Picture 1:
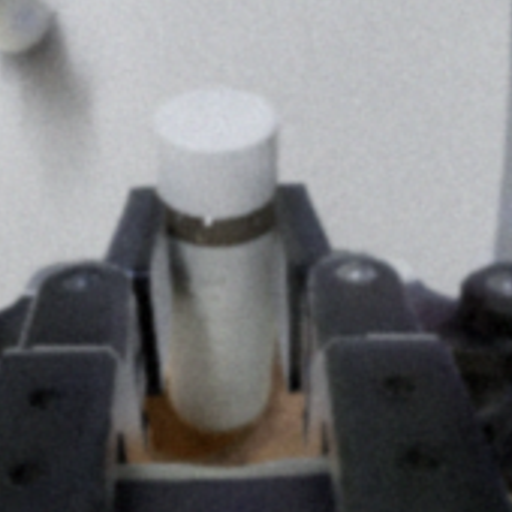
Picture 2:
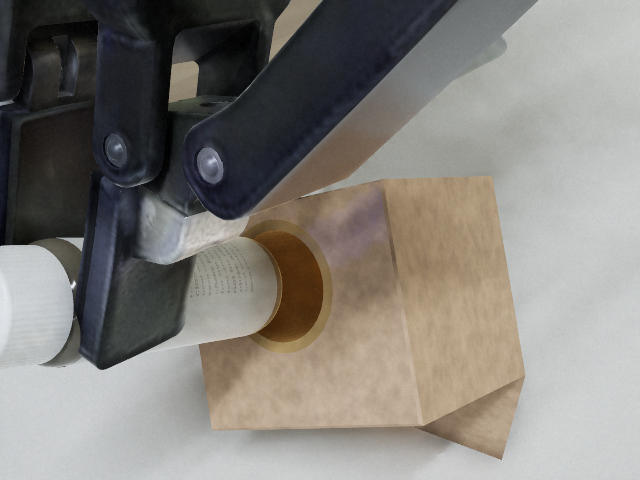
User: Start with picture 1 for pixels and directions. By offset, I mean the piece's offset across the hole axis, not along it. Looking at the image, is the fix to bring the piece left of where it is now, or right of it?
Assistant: The fix is to bring it left.
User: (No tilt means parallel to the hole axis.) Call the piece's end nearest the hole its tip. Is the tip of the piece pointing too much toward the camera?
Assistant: No
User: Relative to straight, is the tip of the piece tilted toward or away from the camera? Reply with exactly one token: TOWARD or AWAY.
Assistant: AWAY
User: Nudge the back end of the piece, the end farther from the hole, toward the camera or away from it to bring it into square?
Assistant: Away from it
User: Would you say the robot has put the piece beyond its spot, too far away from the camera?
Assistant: Yes
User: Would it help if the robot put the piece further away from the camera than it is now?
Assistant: No
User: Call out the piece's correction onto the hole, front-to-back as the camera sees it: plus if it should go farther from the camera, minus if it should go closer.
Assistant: -3.9 mm
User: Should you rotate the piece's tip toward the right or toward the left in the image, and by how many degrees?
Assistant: Toward the left, 2°
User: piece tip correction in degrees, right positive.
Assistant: -2
